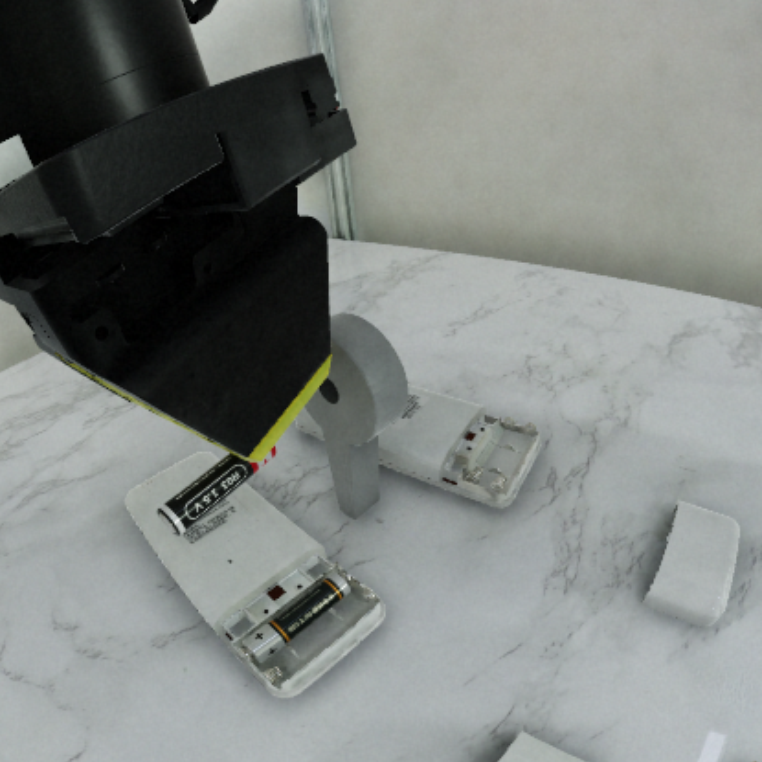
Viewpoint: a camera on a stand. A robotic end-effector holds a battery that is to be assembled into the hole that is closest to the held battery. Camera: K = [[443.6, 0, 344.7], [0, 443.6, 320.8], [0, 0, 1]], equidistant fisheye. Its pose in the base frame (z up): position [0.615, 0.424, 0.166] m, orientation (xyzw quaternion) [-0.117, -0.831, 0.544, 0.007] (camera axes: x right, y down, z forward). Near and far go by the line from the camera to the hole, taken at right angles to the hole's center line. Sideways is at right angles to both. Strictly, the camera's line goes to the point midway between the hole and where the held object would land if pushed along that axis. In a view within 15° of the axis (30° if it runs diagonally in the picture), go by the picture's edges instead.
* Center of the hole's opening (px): [328, 390]
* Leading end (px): [268, 442]
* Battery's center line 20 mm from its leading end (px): [225, 476]
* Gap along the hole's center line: 28 mm
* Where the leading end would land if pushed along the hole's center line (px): [329, 403]

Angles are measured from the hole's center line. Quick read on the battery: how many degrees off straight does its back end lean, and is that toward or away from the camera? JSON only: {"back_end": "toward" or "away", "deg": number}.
{"back_end": "toward", "deg": 8}

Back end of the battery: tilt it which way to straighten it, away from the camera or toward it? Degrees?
Away from the camera, 8°

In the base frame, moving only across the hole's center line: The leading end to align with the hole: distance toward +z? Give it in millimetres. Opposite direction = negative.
6

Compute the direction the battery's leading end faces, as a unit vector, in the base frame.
[-0.73, -0.68, 0.00]

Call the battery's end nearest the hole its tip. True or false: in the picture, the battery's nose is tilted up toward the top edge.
True

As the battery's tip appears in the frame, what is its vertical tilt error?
Tip tilted up

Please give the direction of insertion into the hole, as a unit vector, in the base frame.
[-0.84, -0.54, 0.00]

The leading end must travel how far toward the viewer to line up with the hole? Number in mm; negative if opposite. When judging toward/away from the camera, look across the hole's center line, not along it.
4

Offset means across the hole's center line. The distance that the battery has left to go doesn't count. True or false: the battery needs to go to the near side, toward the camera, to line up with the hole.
True
